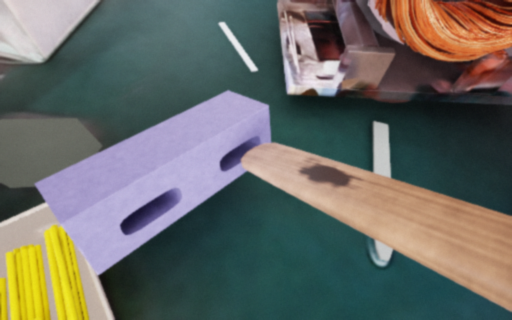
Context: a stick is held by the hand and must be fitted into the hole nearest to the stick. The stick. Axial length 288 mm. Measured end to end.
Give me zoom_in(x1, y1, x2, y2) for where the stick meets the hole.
zoom_in(180, 30, 420, 270)
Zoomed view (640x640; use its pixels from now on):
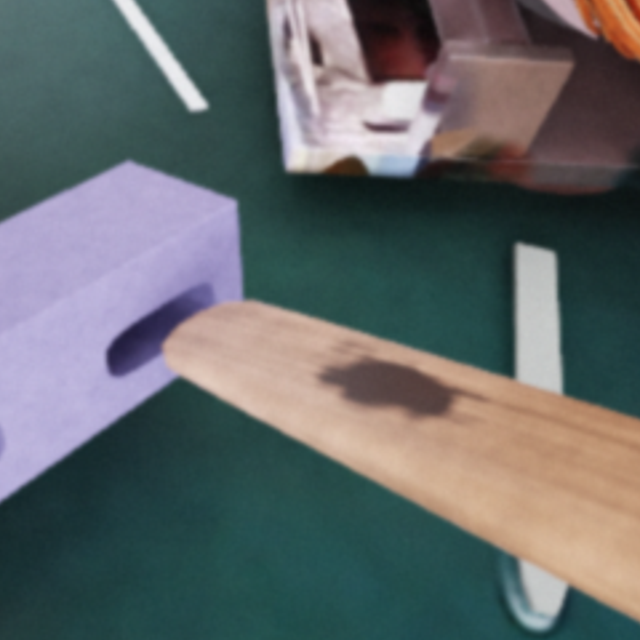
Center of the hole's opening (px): [163, 328]
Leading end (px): [188, 323]
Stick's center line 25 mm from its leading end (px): [298, 369]
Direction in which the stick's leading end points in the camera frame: [-0.70, -0.30, 0.65]
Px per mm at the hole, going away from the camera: 3.5
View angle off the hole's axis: 51 deg
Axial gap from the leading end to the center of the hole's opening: 6.9 mm
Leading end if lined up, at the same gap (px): [189, 342]
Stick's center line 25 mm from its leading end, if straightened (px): [299, 380]
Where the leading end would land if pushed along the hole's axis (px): [161, 309]
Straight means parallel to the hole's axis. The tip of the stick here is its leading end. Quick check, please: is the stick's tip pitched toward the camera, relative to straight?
No
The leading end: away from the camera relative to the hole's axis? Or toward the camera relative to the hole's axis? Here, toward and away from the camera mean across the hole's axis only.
Toward
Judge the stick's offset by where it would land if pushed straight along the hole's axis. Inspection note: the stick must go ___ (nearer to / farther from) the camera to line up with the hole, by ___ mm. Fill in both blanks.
Farther from, 3.0 mm
